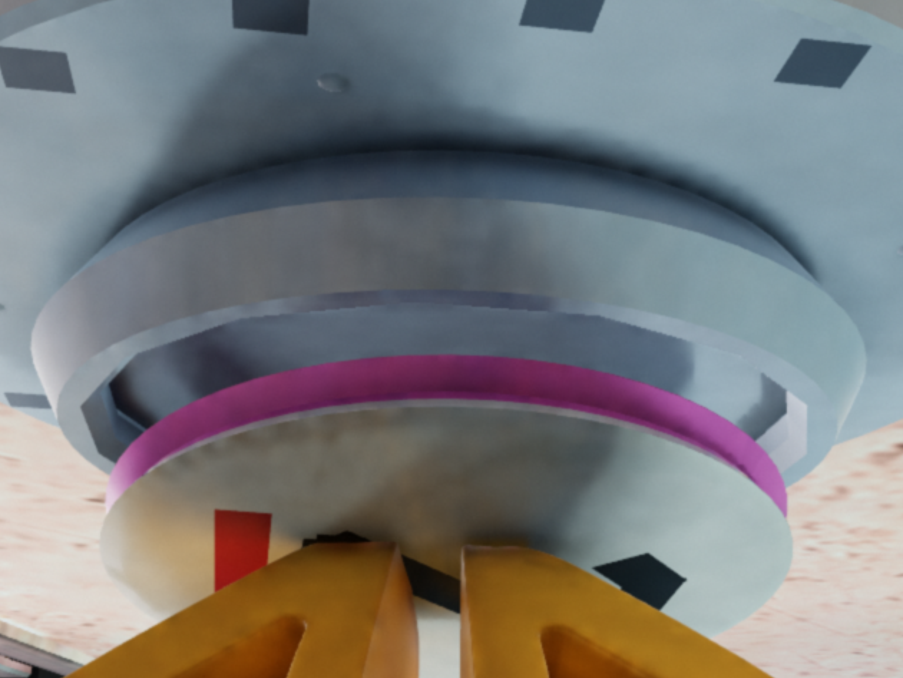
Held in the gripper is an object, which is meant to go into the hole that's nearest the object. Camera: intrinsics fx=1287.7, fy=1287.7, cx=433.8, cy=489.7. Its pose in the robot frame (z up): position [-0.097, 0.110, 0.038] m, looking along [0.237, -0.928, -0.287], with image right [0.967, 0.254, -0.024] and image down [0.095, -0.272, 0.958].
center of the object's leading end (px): (445, 529)
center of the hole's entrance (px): (445, 452)
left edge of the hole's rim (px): (101, 445)
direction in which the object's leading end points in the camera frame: [0.01, -0.89, 0.45]
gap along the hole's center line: 5 mm
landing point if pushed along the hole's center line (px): (447, 451)
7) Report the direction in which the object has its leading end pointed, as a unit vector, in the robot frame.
[0.03, -0.17, -0.98]
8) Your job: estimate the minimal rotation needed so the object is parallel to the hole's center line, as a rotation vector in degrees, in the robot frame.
[10, 2, 0]
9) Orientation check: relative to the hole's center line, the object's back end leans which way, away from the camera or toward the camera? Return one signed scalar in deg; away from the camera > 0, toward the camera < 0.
-10
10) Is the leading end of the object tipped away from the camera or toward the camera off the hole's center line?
away
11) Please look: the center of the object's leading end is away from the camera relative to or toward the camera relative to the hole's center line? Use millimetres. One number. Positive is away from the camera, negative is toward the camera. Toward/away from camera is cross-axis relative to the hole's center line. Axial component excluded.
0
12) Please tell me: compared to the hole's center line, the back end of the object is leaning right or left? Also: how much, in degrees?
right, 1°
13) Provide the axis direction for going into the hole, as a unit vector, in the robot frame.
[0.00, 0.00, -1.00]
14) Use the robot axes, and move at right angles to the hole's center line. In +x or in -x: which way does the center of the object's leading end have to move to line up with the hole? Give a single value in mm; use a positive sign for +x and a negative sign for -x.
0
